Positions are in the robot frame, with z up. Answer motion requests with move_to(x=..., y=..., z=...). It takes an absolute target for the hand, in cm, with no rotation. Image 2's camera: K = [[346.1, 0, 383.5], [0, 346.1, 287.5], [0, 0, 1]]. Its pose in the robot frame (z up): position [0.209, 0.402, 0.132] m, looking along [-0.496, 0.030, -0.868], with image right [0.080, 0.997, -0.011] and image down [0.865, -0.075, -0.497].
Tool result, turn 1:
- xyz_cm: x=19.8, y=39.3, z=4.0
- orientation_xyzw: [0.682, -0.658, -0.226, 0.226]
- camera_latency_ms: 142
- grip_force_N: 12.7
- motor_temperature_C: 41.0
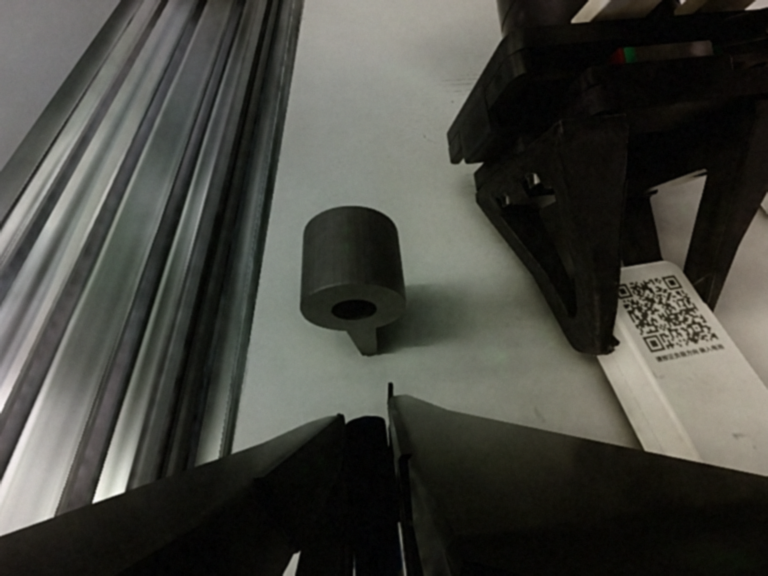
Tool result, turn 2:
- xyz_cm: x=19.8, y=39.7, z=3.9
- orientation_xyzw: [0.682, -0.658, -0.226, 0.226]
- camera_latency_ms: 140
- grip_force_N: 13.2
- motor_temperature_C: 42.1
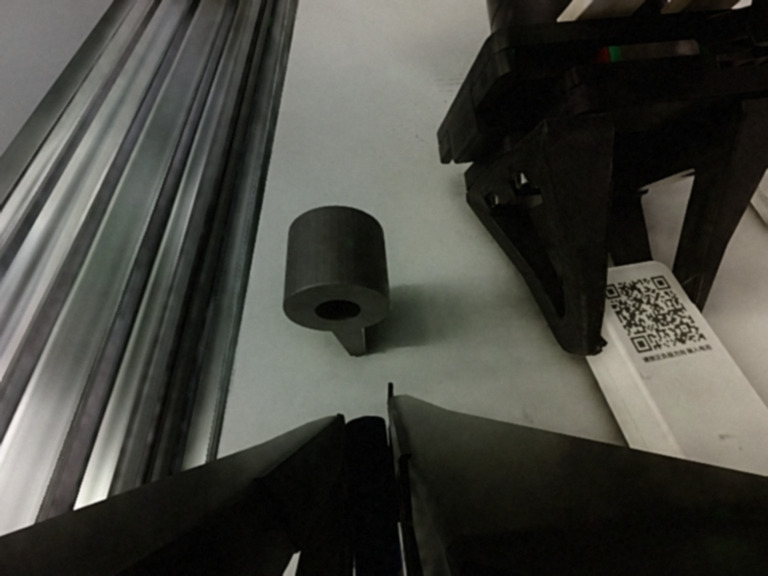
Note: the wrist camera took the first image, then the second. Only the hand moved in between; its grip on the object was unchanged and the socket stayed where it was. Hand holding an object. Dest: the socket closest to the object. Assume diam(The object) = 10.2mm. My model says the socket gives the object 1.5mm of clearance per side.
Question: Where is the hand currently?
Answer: x=19.8, y=39.7, z=3.9

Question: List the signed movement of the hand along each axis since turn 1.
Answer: x=0.0, y=0.4, z=-0.1
